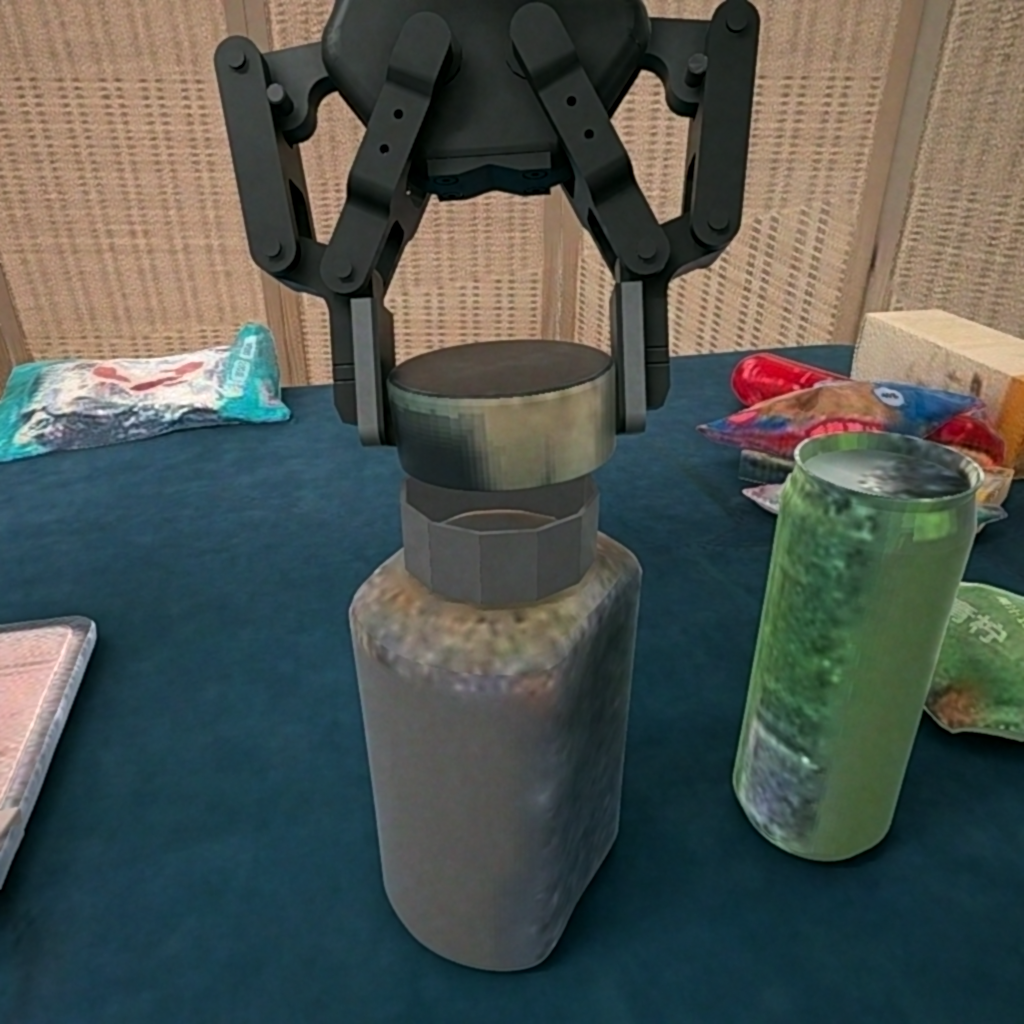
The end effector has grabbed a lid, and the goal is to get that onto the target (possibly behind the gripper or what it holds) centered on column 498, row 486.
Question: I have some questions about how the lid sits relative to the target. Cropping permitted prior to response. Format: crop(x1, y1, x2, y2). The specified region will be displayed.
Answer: crop(300, 240, 680, 620)
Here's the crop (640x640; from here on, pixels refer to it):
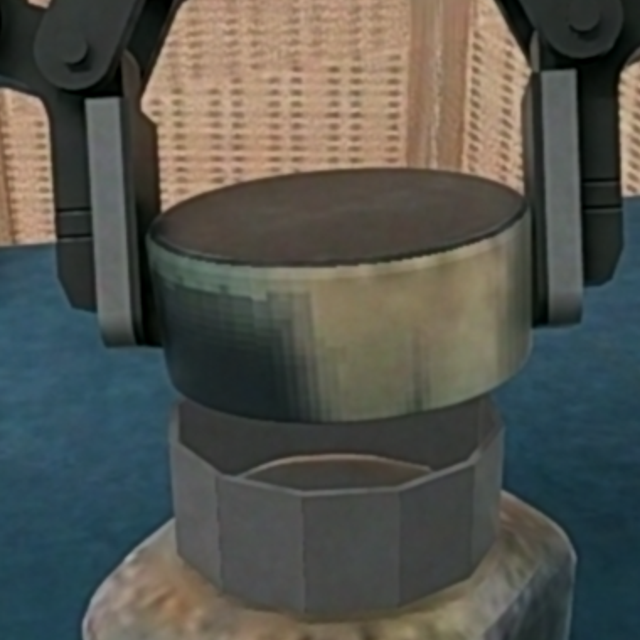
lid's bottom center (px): (348, 352)
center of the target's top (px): (334, 414)
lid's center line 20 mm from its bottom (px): (340, 236)
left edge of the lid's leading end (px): (167, 364)
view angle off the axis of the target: 64°
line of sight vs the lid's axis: 70°
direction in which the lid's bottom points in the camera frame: [0.07, 0.91, 0.42]
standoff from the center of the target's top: 7 mm
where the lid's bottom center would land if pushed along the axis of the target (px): (348, 389)

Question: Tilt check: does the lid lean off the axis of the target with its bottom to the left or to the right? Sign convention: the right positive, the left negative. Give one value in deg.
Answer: 4

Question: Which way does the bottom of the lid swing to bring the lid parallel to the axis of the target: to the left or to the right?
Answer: left

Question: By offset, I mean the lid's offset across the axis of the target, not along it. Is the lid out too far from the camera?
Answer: Yes

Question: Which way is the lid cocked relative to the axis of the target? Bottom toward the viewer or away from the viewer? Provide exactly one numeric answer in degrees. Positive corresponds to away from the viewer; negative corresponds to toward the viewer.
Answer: -3

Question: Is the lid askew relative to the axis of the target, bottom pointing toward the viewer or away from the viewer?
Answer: toward
